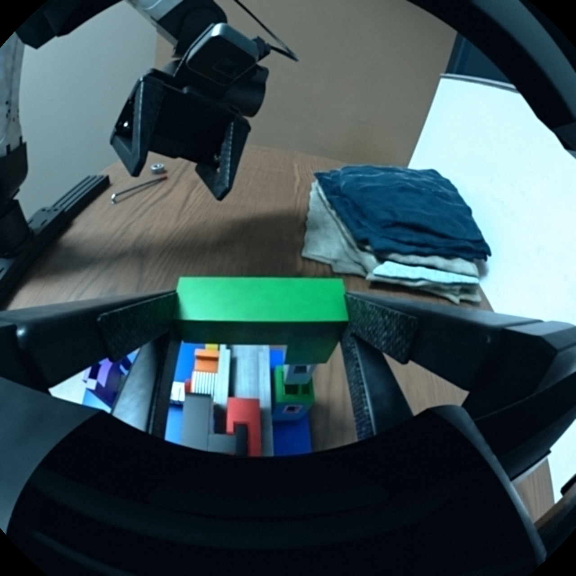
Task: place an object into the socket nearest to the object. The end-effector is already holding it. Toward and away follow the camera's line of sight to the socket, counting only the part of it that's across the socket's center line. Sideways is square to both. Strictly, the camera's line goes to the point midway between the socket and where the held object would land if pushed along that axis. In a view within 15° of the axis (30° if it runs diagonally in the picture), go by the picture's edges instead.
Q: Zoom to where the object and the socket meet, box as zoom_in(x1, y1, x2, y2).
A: zoom_in(260, 320, 360, 420)
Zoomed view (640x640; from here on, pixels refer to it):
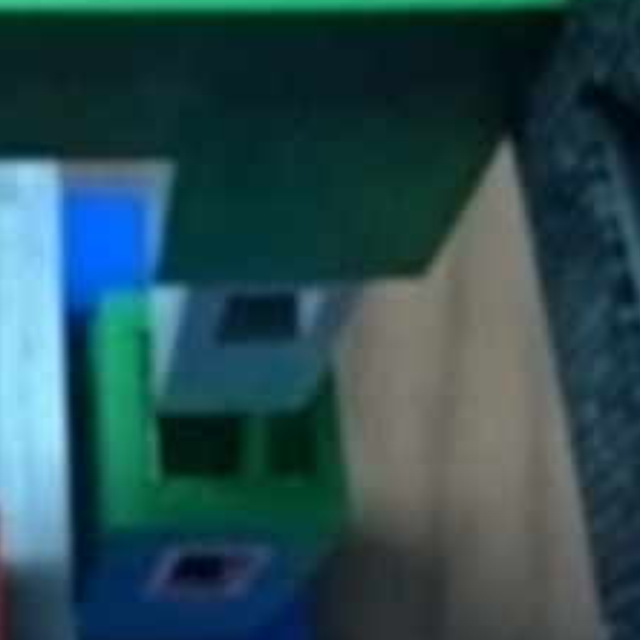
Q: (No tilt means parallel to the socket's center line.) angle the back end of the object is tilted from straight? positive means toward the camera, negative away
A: +8.5°
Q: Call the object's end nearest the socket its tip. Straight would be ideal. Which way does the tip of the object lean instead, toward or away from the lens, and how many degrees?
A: Away from the lens, 8.5°
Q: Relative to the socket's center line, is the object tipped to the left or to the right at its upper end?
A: left
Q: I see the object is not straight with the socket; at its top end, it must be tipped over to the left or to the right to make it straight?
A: It must be tipped to the right.
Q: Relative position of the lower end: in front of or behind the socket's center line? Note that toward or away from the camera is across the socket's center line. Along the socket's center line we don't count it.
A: behind
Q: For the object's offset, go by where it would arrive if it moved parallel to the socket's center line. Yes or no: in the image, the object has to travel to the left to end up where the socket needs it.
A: No
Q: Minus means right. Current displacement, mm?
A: 2.7 mm
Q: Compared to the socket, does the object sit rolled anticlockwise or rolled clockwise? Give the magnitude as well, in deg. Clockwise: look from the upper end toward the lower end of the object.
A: 0.2° clockwise
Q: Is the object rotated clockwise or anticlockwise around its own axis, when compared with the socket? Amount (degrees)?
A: 0.2° clockwise
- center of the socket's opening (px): [226, 406]
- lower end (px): [220, 360]
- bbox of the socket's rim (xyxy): [141, 333, 313, 482]
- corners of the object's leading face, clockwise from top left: [158, 307], [274, 304], [282, 414], [163, 418]
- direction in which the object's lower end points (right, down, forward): [-0.08, 0.60, 0.79]
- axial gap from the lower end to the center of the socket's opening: 5.6 mm
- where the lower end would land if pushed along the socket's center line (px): [208, 383]
